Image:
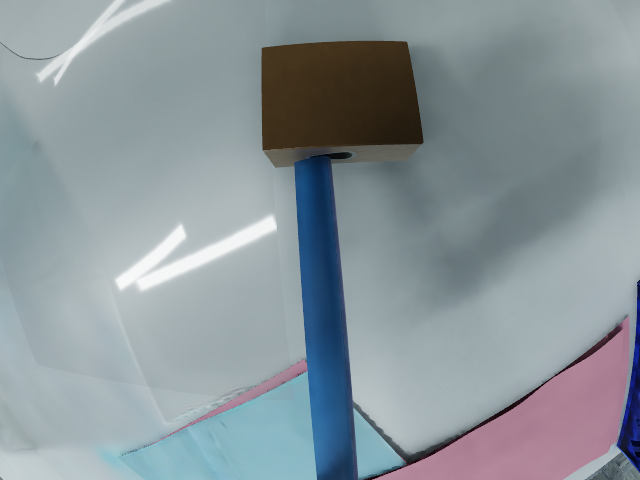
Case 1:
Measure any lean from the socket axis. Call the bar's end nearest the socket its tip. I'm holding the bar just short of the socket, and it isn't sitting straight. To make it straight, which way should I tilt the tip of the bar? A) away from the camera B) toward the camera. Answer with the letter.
B
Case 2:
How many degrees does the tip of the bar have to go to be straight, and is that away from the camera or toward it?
15.4°, toward the camera
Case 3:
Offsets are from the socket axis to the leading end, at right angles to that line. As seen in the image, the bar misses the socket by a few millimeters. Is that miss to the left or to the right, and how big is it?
To the left, 6.7 mm
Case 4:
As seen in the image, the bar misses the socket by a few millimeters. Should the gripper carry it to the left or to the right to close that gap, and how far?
To the right, 6.7 mm
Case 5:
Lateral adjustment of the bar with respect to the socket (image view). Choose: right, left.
Right
